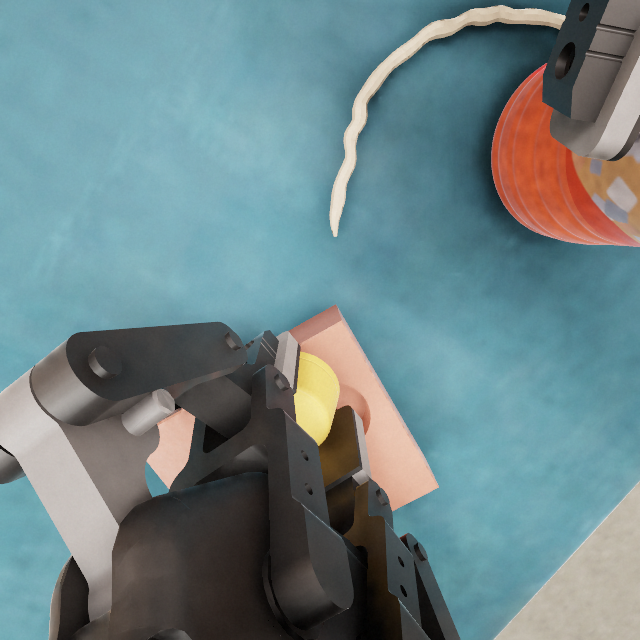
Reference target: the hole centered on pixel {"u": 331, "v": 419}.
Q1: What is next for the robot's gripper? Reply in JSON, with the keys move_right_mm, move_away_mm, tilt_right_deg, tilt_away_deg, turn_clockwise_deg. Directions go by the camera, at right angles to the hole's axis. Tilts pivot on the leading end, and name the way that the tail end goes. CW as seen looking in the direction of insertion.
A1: {"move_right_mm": 10.6, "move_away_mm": 19.3, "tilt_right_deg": 15, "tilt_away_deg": -9, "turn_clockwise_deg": 0}
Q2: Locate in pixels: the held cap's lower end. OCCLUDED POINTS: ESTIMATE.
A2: (298, 386)
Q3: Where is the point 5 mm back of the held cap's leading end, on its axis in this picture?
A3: (295, 394)
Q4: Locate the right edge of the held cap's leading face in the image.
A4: (339, 387)
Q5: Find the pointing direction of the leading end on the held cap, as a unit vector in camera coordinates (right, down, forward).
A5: [0.17, -0.46, 0.87]
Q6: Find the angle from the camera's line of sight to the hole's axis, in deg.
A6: 29°
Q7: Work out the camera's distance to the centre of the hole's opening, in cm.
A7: 20.3 cm
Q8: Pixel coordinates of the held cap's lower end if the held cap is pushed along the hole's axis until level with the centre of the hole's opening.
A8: (298, 378)
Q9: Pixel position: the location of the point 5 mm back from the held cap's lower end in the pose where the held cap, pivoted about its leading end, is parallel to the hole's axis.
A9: (299, 392)
